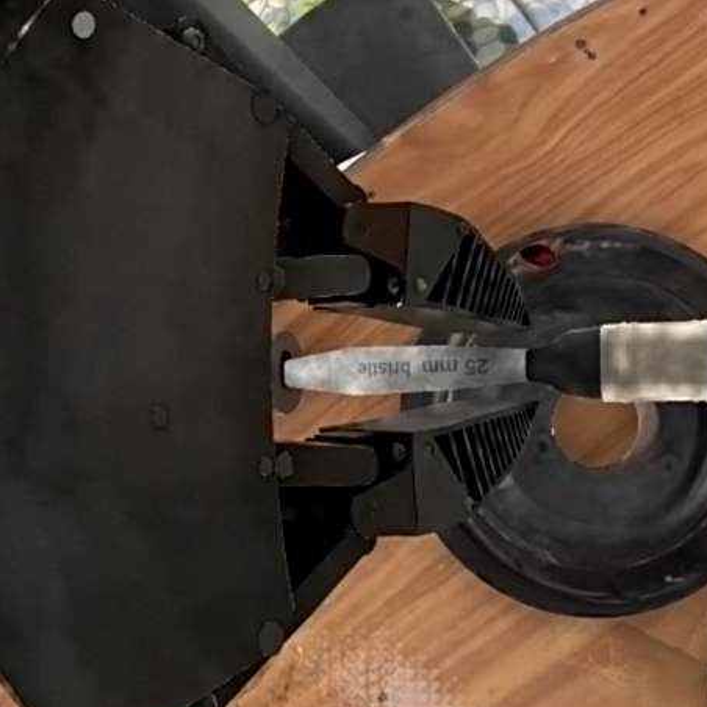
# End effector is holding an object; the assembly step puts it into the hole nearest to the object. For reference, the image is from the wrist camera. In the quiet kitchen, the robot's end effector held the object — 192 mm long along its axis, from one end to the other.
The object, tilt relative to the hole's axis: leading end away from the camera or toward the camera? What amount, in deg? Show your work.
If it were straight, the object would be seen about 61° from end-on
It's seen about 47° from end-on
Its rear end leans 61 - 47 = 14° toward the camera, so its leading end points away from the camera
=> away, 14°

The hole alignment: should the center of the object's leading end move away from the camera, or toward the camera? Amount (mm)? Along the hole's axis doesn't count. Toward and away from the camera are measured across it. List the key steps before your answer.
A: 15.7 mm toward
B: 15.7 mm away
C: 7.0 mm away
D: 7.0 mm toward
Leading end at (290, 373), hole at (286, 372)
Gap along the axis ≈ 5.7 mm
Pushed straight in, it lands at (277, 373)
Its miss has a component of 9.1 px toward the camera
Scale that way ≈ 1.3 px/mm
Offset = 9.1 / 1.3 = 7.0 mm
=> C

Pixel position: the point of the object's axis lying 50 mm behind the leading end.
(402, 369)

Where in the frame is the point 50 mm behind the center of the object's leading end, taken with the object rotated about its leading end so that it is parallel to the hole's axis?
(418, 370)

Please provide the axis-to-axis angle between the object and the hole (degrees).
14°
